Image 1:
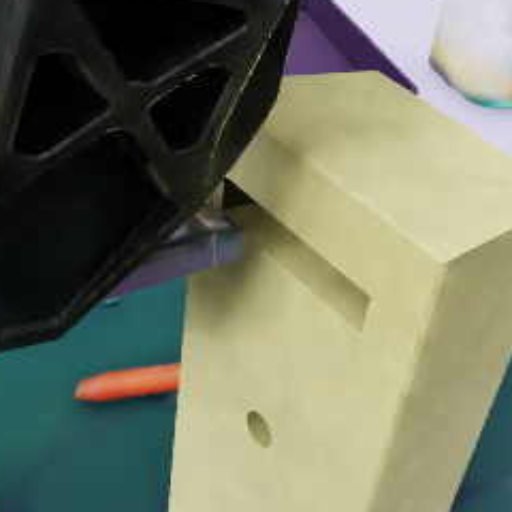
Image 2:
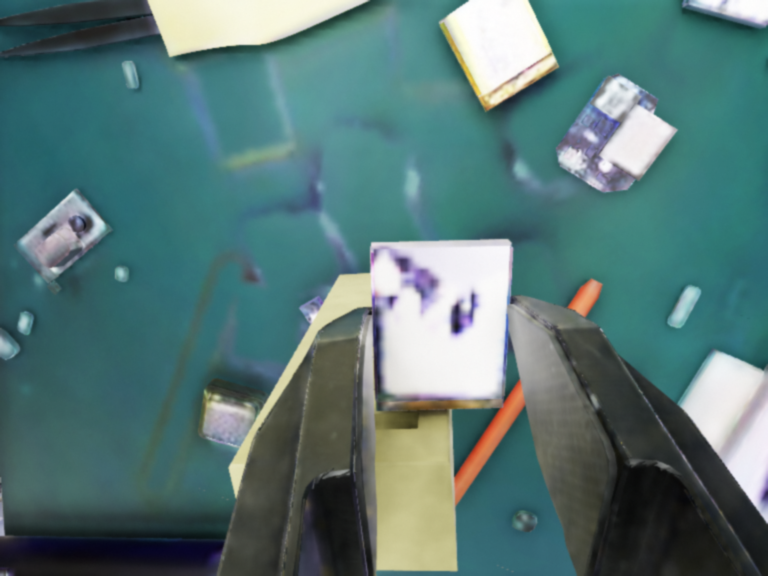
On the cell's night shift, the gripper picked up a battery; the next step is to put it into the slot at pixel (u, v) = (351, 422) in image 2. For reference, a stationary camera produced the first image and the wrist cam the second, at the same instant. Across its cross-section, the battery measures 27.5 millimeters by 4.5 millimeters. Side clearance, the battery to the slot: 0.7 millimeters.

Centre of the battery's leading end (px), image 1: [188, 199]
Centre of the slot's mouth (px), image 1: [289, 250]
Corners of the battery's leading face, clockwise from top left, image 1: [143, 147], [240, 230], [240, 259], [145, 174]
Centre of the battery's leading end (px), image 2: [438, 405]
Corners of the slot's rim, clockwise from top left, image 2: [291, 415], [418, 412], [417, 428], [283, 431]
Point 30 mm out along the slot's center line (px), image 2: [334, 292]
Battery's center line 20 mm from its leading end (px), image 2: [439, 319]
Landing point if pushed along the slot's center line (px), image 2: [438, 411]
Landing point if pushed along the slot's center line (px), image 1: [202, 196]

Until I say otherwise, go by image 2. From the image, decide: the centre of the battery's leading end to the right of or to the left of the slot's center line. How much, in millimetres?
19.1 mm right

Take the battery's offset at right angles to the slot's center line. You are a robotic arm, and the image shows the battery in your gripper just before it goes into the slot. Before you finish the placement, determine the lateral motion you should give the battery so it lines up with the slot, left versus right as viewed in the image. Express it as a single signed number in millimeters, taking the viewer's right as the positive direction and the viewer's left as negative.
-19.1 mm

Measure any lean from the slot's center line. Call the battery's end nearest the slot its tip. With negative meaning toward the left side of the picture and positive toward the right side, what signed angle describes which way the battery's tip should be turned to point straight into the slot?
+4°

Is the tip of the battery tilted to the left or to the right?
The tip is tilted to the left.

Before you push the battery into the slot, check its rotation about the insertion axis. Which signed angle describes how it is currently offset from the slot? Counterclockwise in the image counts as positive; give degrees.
+7°

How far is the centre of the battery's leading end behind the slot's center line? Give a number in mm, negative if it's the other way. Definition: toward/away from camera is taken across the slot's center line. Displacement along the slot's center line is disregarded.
0.4

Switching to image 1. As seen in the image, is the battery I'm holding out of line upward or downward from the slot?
upward

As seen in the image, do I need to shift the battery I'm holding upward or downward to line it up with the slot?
downward

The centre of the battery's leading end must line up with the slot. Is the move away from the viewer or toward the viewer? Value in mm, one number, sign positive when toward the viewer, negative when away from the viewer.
16.2
